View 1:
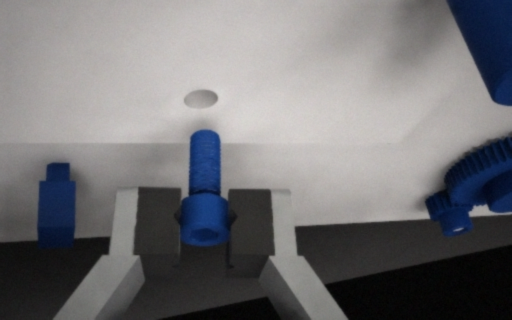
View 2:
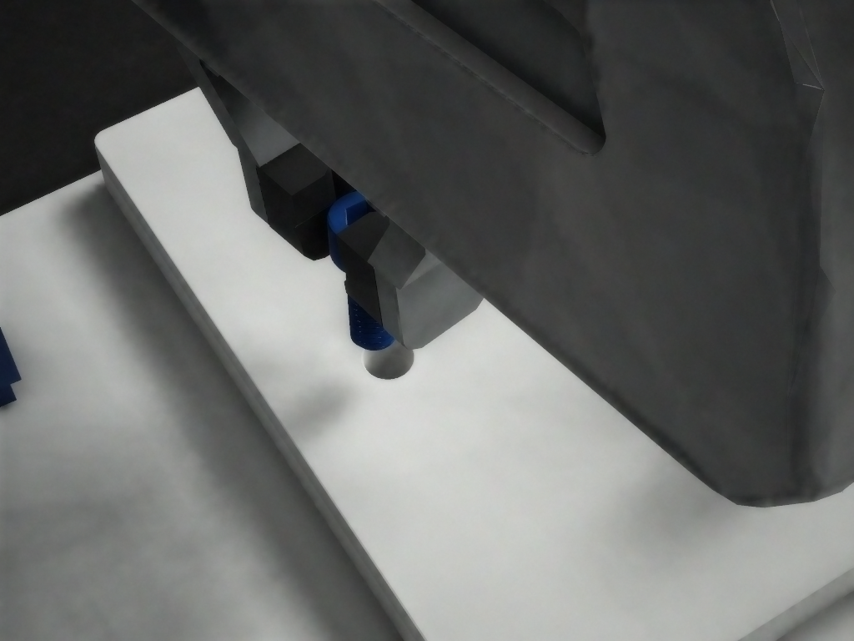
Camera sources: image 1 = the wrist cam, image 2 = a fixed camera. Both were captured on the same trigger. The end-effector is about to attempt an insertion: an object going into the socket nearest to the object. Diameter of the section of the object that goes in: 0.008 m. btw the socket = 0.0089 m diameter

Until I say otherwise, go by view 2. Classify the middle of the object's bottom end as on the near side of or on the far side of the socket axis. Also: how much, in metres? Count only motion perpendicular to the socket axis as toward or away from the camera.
near side, 0.0019 m

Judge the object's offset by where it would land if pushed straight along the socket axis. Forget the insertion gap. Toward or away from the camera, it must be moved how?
Away from the camera

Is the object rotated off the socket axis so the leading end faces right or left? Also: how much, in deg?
0°

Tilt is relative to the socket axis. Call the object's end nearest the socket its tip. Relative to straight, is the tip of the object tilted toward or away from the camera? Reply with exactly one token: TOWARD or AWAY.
TOWARD

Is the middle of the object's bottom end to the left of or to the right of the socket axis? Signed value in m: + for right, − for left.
-0.0023

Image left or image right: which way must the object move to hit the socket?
Image right
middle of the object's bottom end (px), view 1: (205, 138)
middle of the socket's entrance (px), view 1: (201, 100)
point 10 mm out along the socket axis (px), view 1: (205, 131)
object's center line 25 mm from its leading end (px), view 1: (204, 223)
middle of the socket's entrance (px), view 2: (388, 357)
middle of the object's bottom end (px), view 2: (373, 334)
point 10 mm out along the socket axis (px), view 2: (386, 326)
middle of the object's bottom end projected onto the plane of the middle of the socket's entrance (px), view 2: (375, 366)
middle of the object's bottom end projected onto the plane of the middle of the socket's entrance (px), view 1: (201, 106)

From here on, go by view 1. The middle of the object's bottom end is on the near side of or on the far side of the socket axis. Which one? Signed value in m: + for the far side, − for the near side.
0.0030
